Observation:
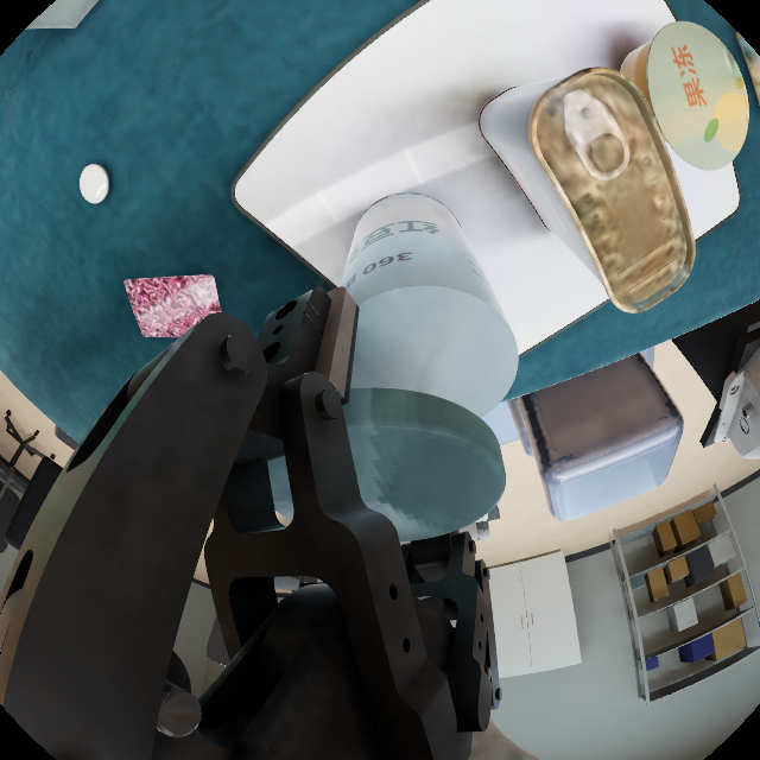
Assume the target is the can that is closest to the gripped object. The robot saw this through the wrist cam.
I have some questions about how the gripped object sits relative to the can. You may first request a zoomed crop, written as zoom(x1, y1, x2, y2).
zoom(100, 160, 530, 590)
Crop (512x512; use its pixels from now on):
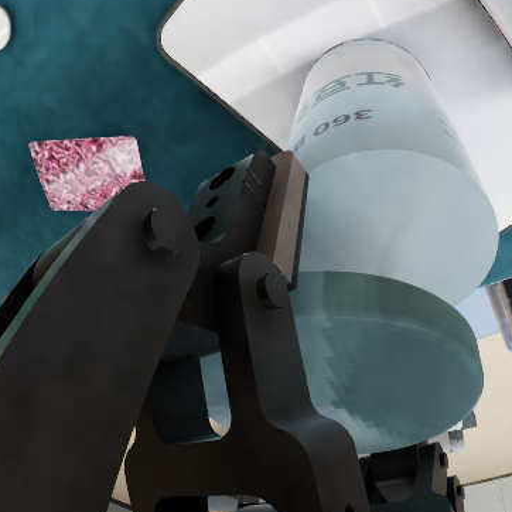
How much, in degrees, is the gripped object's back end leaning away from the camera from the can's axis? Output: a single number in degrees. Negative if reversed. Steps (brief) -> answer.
Leading end at [333, 369]
10 mm back along its center line: [332, 408]
If it were straight, that would be at [332, 407]
The difference has a component of 0.3 px further from the camera
At about 2.02 px/mm, that's 0.3 / 2.02 = 0.1 mm
Its back end leans asin(0.1 / 10) = 1° that way, so its leading end points nearer to the camera
=> 1
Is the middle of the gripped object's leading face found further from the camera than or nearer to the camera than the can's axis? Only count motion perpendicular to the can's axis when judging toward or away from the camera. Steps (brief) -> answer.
Leading end at [333, 369], can at [383, 255]
Gap along the axis ≈ 32.2 mm
Pushed straight on, it lands at [337, 272]
Its miss has a component of 15.3 px further from the camera
Scale that way ≈ 2.61 px/mm
Offset = 15.3 / 2.61 = 5.9 mm
=> further
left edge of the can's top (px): [265, 258]
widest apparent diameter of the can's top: 234 px
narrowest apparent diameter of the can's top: 178 px
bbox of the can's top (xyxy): [264, 148, 498, 328]
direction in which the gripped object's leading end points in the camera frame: [0.03, -0.69, 0.72]
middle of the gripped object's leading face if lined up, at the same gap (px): [390, 354]
